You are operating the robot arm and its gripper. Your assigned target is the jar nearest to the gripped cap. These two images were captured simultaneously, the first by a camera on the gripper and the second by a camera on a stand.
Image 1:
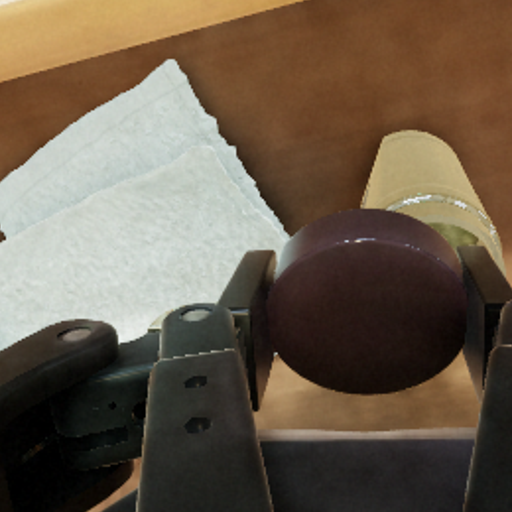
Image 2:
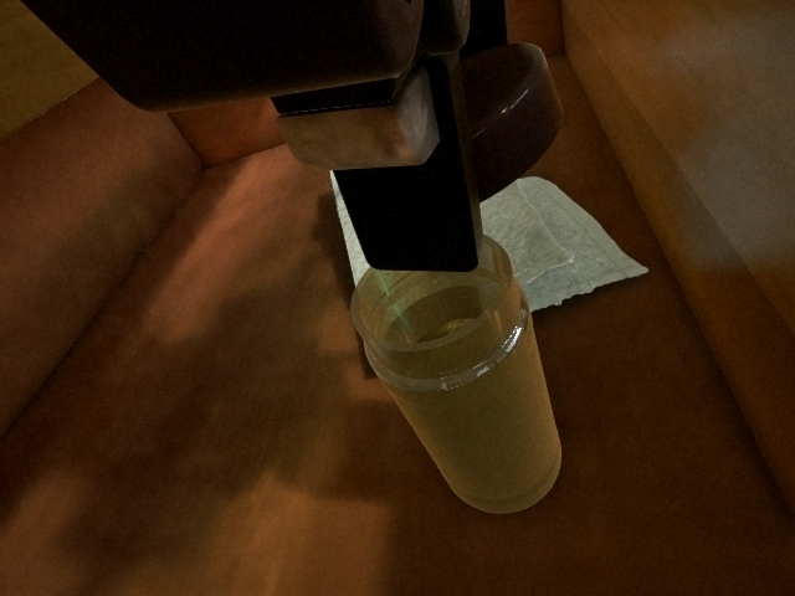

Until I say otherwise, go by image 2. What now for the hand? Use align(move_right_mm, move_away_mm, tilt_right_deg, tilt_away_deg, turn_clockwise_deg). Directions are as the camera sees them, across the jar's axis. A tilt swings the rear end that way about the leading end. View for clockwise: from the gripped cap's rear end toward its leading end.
align(-15.4, -11.9, 10, -4, 0)

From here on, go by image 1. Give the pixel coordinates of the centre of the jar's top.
(432, 283)

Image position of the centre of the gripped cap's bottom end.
(366, 289)

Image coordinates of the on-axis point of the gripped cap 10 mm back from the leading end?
(367, 319)

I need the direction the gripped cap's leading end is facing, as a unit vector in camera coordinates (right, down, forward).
[0.03, -0.53, 0.85]

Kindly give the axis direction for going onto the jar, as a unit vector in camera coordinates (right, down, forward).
[0.05, -0.36, 0.93]

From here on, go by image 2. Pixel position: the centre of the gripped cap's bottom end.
(458, 157)

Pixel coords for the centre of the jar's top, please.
(427, 283)

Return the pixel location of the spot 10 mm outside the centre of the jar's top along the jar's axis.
(413, 250)

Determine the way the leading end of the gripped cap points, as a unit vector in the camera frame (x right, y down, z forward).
[0.50, 0.66, 0.56]

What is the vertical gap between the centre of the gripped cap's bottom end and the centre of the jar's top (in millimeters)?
20.5

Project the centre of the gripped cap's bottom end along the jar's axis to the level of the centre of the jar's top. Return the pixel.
(479, 232)

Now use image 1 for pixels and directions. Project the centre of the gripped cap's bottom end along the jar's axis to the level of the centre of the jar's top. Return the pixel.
(366, 252)
